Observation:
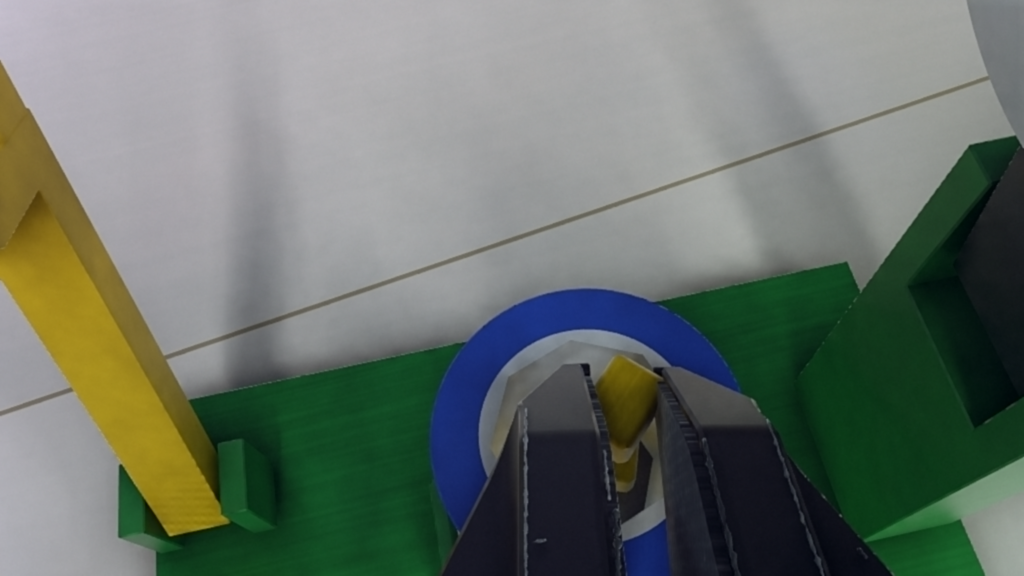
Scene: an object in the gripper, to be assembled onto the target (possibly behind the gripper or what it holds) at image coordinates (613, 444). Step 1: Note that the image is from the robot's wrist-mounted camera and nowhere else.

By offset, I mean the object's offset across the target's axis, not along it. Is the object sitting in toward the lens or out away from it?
in
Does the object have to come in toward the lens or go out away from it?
out
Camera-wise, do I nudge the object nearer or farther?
farther
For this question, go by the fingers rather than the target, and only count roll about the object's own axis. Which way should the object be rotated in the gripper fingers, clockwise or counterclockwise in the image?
Counterclockwise
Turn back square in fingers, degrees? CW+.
-34°
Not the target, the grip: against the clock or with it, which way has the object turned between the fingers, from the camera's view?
with
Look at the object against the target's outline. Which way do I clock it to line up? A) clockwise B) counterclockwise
B
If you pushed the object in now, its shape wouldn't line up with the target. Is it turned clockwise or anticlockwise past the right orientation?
It's turned clockwise past it.
